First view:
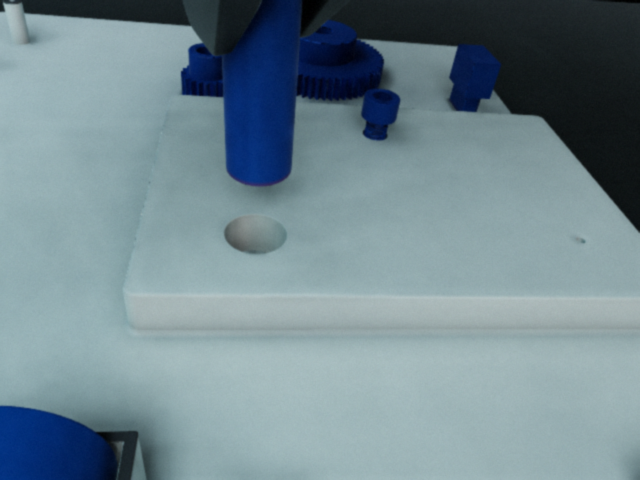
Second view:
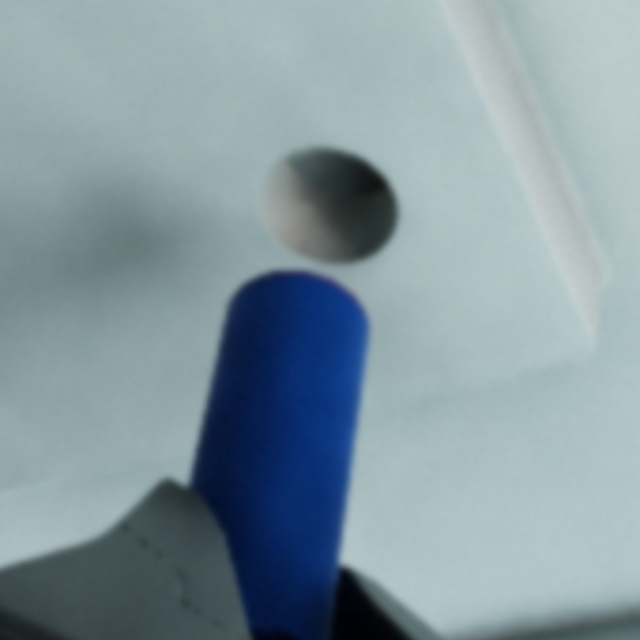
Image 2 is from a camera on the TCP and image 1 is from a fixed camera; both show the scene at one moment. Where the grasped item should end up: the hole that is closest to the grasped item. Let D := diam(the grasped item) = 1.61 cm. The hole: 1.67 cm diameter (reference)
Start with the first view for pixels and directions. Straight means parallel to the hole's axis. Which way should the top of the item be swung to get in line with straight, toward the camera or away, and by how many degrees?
Away from the camera, 3°

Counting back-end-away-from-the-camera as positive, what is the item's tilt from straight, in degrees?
-3 degrees

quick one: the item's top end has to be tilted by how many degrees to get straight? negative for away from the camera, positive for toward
-3°

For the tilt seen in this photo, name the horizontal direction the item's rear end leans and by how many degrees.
Left, 2°
